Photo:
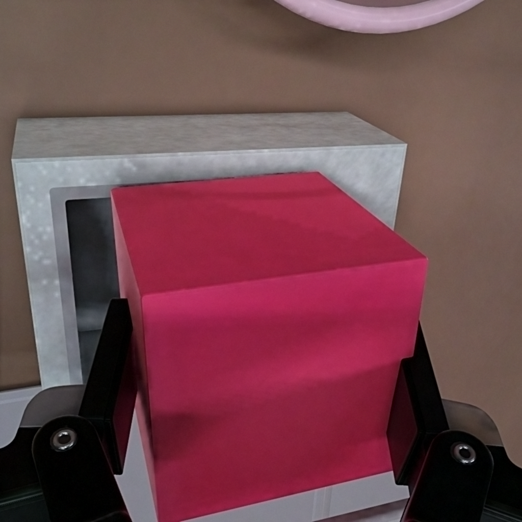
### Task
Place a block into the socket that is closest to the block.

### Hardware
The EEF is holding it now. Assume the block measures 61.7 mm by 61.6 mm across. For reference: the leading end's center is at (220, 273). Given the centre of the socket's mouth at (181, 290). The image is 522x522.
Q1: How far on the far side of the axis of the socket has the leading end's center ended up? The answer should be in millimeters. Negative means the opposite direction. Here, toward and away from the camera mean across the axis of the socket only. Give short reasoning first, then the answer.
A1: Leading end at (220, 273), socket at (181, 290)
Gap along the axis ≈ 3.6 mm
Pushed straight in, it lands at (217, 268)
Its miss has a component of 4.4 px nearer to the camera
Scale that way ≈ 2.75 px/mm
Offset = 4.4 / 2.75 = 1.6 mm
So: -1.6
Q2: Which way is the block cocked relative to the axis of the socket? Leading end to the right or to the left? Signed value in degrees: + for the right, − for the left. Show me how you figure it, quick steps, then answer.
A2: Leading end at (220, 273)
50 mm back along its center line: (272, 367)
If it were straight, that would be at (272, 367)
The difference has a component of 0.0 px to the right
At about 4.18 px/mm, that's 0.0 / 4.18 = 0.0 mm
Its tail end leans asin(0.0 / 50) = 0° that way
So: 0
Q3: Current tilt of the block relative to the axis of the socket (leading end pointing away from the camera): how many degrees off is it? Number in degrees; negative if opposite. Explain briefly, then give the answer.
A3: Leading end at (220, 273)
50 mm back along its center line: (272, 367)
If it were straight, that would be at (272, 367)
The difference has a component of 0.9 px nearer to the camera
At about 3.21 px/mm, that's 0.9 / 3.21 = 0.3 mm
Its tail end leans asin(0.3 / 50) = 0° that way
So: 0
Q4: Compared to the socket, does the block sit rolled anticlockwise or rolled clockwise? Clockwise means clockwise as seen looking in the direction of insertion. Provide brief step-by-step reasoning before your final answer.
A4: Across its leading end, its midline runs from (119, 286) to (313, 262)
Matched to the socket, that would run from (119, 283) to (313, 264)
So it's rolled about 2° anticlockwise
So: anticlockwise
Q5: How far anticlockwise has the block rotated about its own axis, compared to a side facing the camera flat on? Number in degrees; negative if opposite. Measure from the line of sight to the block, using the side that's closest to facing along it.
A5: -25
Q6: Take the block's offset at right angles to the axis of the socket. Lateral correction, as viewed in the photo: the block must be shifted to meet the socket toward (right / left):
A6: Left
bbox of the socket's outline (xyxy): [64, 187, 285, 389]
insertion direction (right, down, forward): [-0.30, -0.43, 0.85]
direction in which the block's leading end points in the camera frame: [-0.30, -0.43, 0.85]
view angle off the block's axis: 31 degrees
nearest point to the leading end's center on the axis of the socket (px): (184, 296)
